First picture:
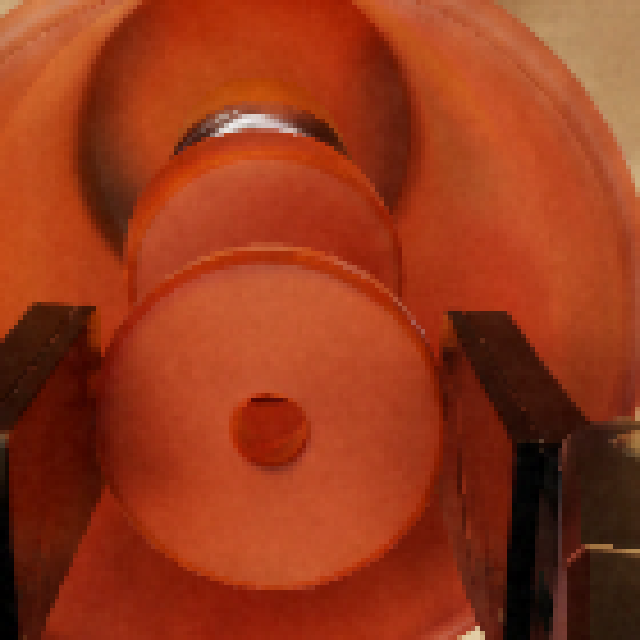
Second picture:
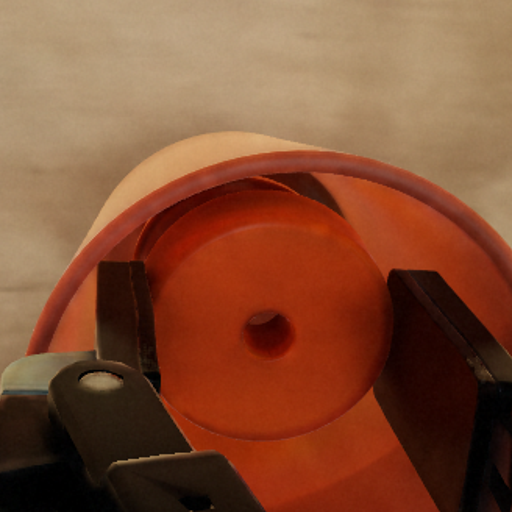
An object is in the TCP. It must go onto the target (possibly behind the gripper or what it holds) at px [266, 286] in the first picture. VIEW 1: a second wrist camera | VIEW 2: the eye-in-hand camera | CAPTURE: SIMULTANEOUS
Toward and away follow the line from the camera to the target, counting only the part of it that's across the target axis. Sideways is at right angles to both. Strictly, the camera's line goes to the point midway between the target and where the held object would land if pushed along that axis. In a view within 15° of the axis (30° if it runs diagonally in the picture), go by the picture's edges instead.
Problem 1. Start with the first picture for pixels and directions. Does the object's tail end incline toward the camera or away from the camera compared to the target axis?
Toward

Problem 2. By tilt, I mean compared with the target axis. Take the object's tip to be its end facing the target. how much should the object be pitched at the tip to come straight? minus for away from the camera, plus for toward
+7°

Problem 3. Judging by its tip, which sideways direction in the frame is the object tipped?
Right

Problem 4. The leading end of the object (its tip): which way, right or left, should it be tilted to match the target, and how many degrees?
Left, 2°

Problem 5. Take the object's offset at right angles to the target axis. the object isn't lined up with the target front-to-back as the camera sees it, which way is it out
back, away from the camera

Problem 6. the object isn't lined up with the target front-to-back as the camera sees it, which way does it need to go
forward, toward the camera
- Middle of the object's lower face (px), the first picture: [273, 406]
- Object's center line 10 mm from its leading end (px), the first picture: [272, 438]
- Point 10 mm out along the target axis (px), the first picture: [268, 314]
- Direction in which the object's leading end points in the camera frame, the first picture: [0.00, -0.28, 0.96]
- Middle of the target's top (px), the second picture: [237, 279]
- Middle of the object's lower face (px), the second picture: [256, 302]
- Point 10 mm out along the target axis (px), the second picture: [243, 296]
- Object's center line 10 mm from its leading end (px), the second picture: [267, 332]
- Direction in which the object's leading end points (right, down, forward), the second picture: [-0.02, -0.36, 0.93]
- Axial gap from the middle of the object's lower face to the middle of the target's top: 26.7 mm
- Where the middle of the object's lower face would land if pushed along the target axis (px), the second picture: [237, 255]
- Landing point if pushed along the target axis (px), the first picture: [267, 316]

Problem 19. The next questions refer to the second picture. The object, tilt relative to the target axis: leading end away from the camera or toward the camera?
Toward

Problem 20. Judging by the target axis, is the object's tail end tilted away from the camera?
Yes
